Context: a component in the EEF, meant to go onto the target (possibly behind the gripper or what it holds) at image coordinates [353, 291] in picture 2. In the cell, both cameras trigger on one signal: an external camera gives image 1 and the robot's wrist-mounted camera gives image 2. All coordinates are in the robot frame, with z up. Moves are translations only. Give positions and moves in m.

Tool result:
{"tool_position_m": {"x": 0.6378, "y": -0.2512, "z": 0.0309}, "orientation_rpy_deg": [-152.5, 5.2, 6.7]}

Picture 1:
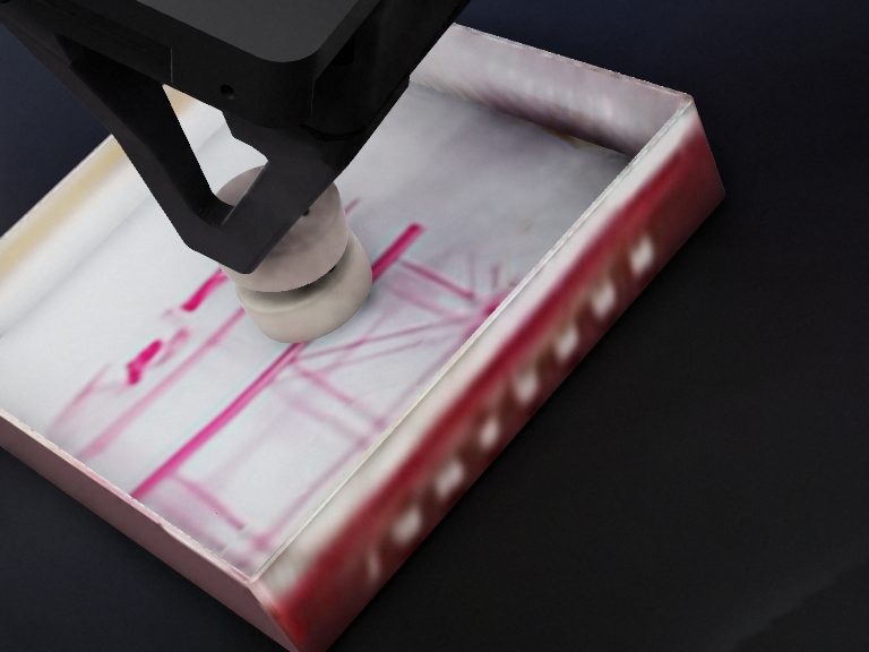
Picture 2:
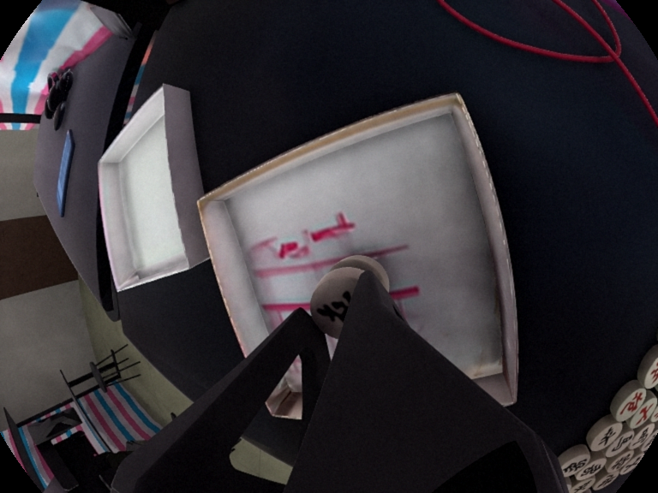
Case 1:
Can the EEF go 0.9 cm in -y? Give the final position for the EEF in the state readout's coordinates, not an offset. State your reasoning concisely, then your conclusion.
Now at {"x": 0.6378, "y": -0.2512, "z": 0.0309}
Move by {"x": 0.0000, "y": -0.0090, "z": 0.0000}
x: 0.6378 + 0.0000 = 0.6378
y: -0.2512 - 0.0090 = -0.2602
z: 0.0309 + 0.0000 = 0.0309
So: {"x": 0.6378, "y": -0.2602, "z": 0.0309}
